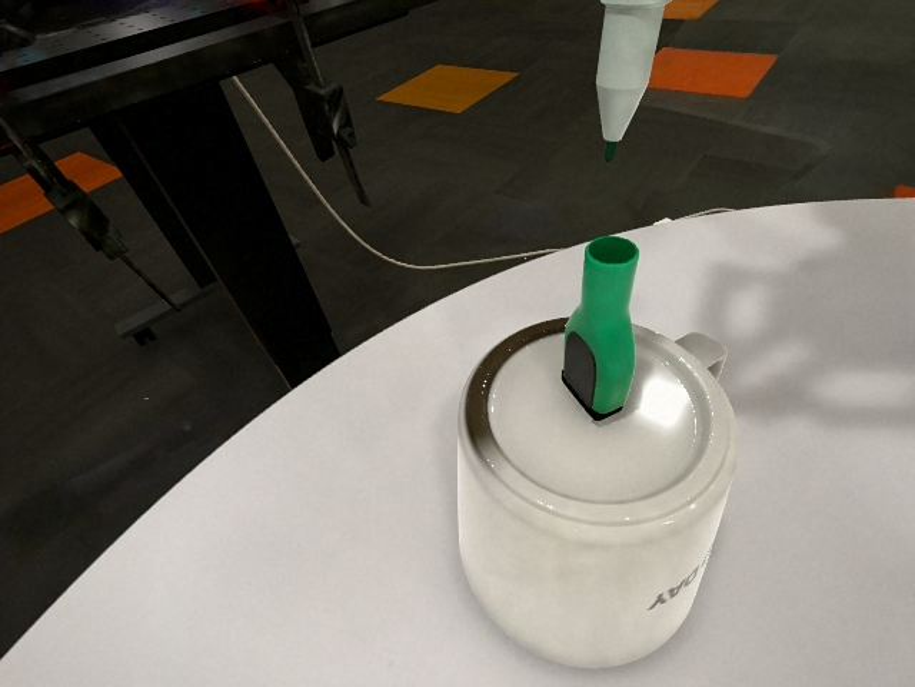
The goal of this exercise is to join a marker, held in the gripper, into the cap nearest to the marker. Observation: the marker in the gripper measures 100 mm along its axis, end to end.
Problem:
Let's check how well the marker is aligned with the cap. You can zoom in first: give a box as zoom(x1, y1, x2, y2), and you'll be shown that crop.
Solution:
zoom(500, 0, 840, 340)
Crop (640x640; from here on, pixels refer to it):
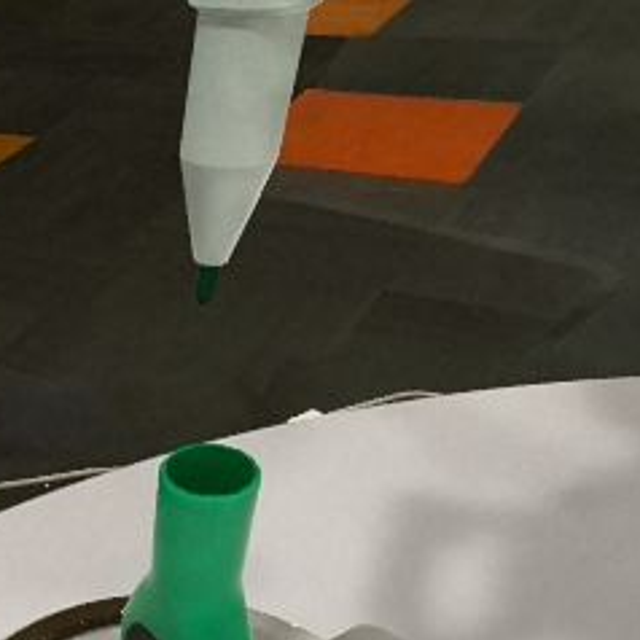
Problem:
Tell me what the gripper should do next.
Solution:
Tilt the marker's rear end 3.1 degrees left and 4.5 degrees towards the camera, pivoting on its bottom. Move the marker 2.8 mm right and 2.2 mm towards the camera. Then push it straight in.
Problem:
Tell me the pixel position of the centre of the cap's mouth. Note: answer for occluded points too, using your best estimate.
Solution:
[209, 470]
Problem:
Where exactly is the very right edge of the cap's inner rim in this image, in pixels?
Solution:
[255, 472]
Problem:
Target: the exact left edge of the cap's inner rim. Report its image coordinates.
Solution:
[165, 467]
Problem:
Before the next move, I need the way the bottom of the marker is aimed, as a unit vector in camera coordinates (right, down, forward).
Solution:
[0.05, 0.74, 0.68]
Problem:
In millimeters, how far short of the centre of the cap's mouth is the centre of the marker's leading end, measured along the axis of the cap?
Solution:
16.8 mm
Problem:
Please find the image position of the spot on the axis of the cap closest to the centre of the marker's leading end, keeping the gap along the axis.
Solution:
[230, 324]
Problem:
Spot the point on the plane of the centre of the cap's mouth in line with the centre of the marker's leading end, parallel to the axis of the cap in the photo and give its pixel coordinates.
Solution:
[185, 457]
